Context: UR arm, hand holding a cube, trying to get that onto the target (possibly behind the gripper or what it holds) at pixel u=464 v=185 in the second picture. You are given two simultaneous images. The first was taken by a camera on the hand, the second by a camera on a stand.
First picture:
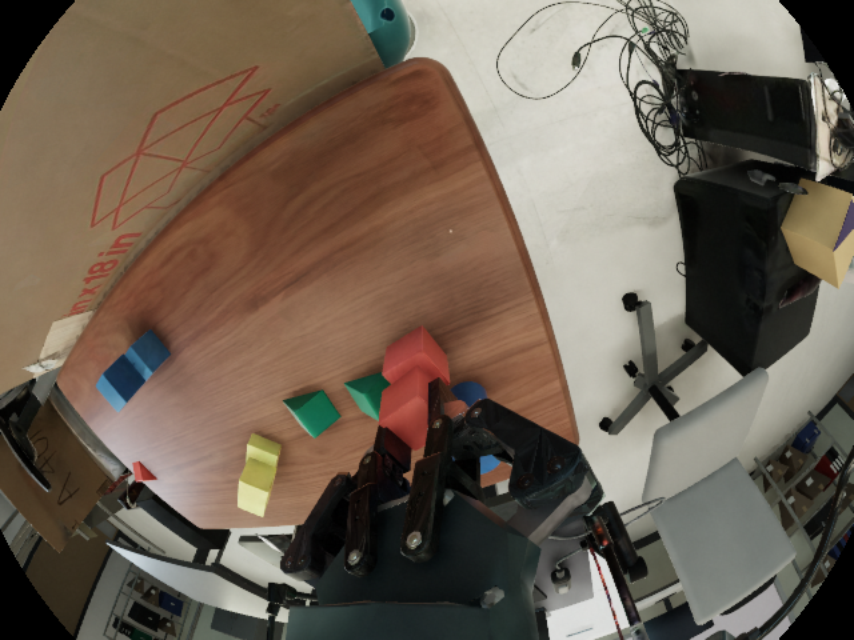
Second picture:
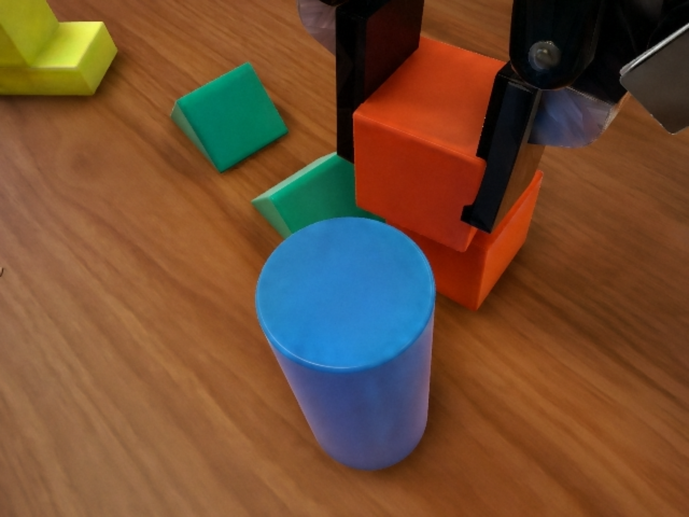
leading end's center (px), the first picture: (416, 392)
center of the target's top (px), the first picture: (416, 379)
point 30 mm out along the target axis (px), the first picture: (416, 415)
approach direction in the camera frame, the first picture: [-0.02, -0.46, 0.89]
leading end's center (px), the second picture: (435, 187)
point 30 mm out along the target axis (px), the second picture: (475, 89)
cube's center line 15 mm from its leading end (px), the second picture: (441, 144)
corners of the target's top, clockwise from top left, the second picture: (444, 128), (546, 170), (486, 252), (382, 199)
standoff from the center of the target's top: 2.3 mm
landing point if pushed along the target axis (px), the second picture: (434, 194)
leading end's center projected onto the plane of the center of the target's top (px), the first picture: (416, 390)
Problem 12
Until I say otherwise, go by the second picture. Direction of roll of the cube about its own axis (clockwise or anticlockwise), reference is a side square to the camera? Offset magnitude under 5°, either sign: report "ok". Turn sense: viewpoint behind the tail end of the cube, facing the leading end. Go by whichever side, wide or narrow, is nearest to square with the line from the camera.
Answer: clockwise
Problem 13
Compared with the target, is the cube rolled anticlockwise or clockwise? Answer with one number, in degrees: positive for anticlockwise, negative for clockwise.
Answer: 6
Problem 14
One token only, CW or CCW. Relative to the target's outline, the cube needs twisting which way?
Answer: CW
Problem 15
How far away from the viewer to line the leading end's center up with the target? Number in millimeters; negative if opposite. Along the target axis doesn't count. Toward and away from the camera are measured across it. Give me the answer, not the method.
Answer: 3.4
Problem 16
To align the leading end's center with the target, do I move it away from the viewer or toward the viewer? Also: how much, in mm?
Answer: away, 3.4 mm
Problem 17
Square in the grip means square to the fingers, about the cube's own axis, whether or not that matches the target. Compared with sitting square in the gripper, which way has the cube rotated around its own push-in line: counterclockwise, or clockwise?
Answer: It has rotated counterclockwise, by 5 degrees.
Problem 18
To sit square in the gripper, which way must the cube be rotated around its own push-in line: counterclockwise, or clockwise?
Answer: It must be rotated clockwise, by 5 degrees.
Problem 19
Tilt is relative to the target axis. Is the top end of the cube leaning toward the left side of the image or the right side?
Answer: Right side
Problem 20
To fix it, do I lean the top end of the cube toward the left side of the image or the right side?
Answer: Left side
